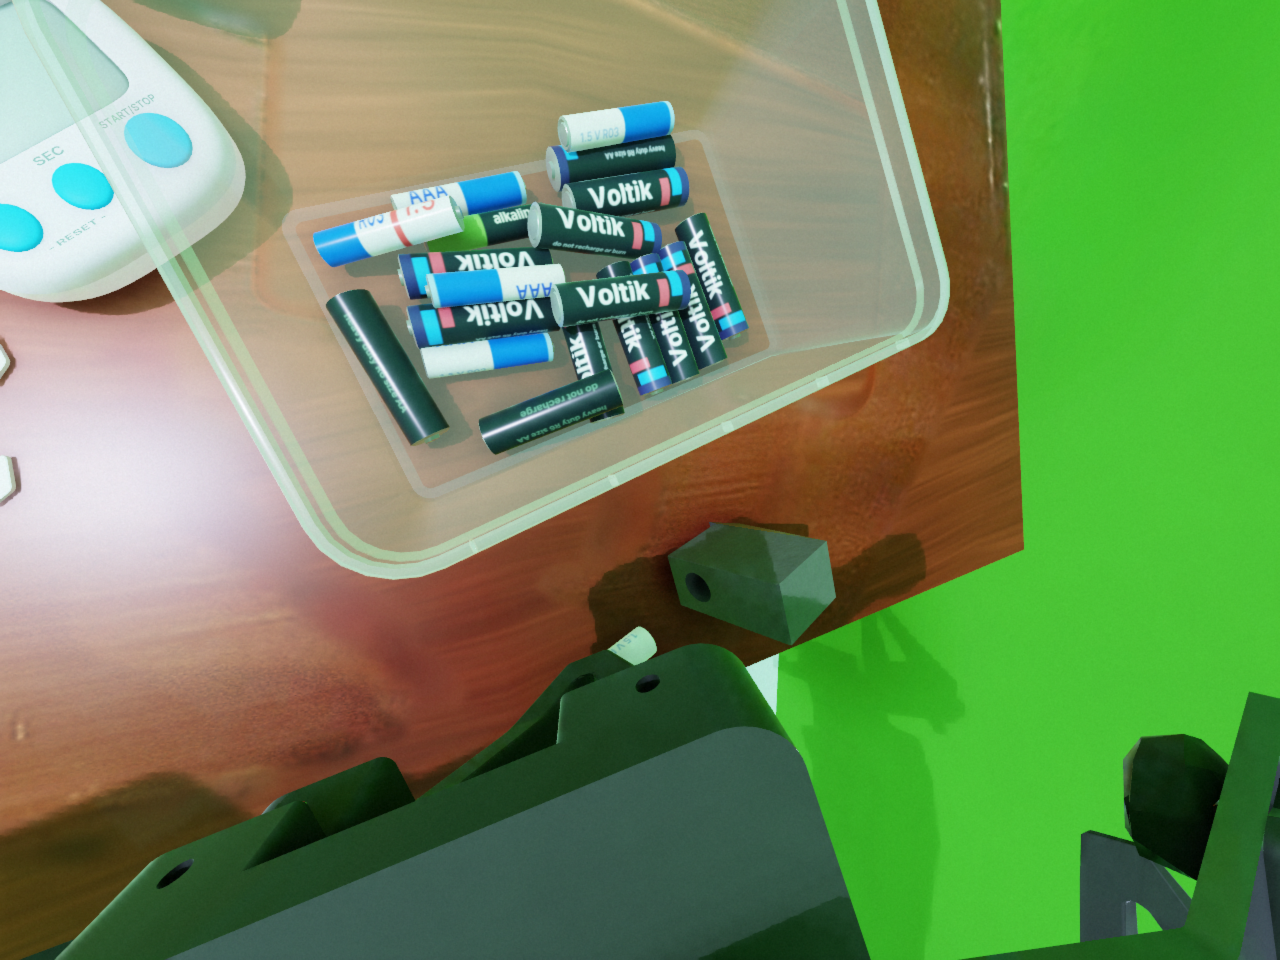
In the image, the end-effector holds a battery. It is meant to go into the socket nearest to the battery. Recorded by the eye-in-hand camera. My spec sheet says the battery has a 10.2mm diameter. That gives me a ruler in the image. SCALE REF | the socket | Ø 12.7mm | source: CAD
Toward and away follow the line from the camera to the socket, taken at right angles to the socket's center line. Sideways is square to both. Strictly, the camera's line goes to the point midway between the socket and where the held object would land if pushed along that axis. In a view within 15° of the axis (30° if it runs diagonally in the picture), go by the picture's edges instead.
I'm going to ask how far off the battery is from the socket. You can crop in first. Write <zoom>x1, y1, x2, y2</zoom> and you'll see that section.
<zoom>590, 510, 740, 660</zoom>
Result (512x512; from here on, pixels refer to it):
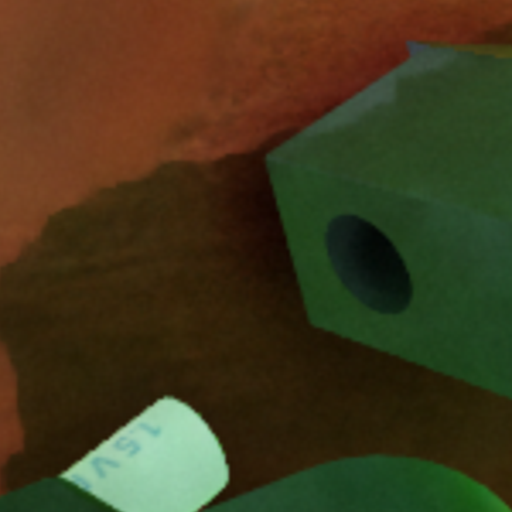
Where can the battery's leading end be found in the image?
[194, 441]
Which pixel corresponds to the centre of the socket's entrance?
[367, 264]
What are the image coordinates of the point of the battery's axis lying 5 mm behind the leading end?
[157, 470]
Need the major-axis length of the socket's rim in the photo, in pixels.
118
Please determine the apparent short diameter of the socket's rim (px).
64
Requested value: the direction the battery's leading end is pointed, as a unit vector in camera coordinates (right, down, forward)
[0.73, -0.37, 0.58]
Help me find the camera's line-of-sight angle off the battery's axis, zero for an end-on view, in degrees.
64
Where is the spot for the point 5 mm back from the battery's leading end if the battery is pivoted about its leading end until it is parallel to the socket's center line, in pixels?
[157, 470]
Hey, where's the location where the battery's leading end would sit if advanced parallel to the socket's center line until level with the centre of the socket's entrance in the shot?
[399, 278]
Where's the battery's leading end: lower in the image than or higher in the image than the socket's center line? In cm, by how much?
0.3 cm lower
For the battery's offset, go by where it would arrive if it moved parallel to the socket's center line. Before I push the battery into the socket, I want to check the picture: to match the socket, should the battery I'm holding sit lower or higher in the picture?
higher
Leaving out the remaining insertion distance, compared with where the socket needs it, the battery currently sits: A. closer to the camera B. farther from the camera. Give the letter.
A
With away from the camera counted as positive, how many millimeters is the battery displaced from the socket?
-3 mm
